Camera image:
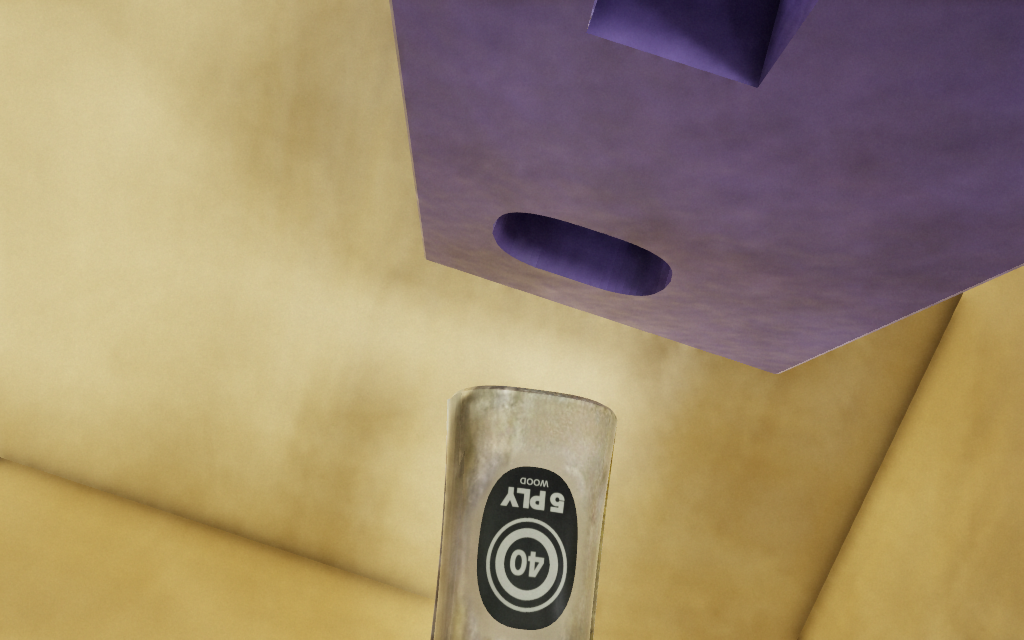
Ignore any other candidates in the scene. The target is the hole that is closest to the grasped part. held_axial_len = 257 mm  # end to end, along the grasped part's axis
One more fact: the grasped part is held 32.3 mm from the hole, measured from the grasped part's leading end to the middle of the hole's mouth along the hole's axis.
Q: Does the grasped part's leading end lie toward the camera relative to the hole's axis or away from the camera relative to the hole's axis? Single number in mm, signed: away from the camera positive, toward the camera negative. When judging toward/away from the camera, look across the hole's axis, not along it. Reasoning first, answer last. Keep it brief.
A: Leading end at (531, 411), hole at (580, 257)
Gap along the axis ≈ 32.3 mm
Pushed straight in, it lands at (577, 265)
Its miss has a component of 8.5 px away from the camera
Scale that way ≈ 1.77 px/mm
Offset = 8.5 / 1.77 = 4.8 mm
Answer: 4.8
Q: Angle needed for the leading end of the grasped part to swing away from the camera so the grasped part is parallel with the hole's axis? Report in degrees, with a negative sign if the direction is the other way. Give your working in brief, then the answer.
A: If it were straight, the grasped part would be seen about 81° from end-on
It's seen about 67° from end-on
Its back end leans 81 - 67 = 14° toward the camera, so its leading end points away from the camera
Answer: -14
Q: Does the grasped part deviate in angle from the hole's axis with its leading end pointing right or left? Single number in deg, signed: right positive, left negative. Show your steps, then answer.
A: Leading end at (531, 411)
30 mm back along its center line: (513, 566)
If it were straight, that would be at (484, 562)
The difference has a component of 28.3 px right
At about 5.5 px/mm, that's 28.3 / 5.5 = 5.1 mm
Its back end leans asin(5.1 / 30) = 10° that way, so its leading end points left
Answer: -10
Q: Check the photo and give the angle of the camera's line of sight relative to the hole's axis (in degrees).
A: 68°
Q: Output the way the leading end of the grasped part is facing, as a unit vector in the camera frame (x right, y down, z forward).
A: [0.12, -0.85, 0.50]
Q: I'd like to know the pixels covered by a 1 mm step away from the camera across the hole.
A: 1.8
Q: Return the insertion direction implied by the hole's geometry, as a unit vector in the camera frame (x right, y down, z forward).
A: [0.31, -0.91, 0.27]
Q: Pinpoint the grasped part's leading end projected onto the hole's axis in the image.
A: (532, 407)
